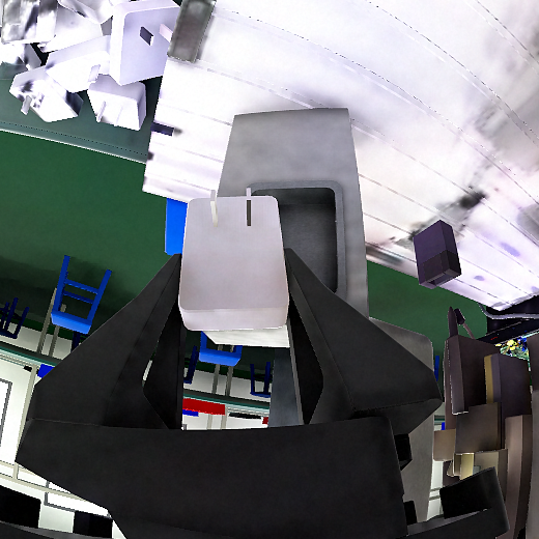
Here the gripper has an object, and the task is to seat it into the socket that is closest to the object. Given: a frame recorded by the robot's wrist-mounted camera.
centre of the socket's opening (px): (290, 236)
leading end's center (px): (234, 268)
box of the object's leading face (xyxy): [183, 217, 287, 331]
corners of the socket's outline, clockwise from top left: (251, 189), (334, 187), (337, 296), (237, 294)
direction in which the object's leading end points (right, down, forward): [0.02, 0.53, 0.85]
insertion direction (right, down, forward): [0.22, 0.44, 0.87]
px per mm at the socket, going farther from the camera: 1.9
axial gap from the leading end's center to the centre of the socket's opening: 10.7 mm
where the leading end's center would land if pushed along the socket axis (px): (240, 280)
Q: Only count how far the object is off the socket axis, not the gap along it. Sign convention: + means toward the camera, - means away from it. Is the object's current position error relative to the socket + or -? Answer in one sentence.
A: The error is +.
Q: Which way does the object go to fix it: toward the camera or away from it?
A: Away from the camera, 13.7 mm.
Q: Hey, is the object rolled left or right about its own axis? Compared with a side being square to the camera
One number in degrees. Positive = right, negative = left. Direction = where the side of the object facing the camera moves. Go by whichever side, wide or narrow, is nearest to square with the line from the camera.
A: -2.4
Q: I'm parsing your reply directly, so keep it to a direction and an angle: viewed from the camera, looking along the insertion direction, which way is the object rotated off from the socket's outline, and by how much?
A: counterclockwise 9.1°
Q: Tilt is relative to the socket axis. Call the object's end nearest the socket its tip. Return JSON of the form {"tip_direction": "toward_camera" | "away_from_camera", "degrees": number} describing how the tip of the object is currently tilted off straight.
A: {"tip_direction": "toward_camera", "degrees": 2.9}
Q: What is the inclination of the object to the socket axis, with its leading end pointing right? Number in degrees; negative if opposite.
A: -12.5
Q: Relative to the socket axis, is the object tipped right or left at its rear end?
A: right
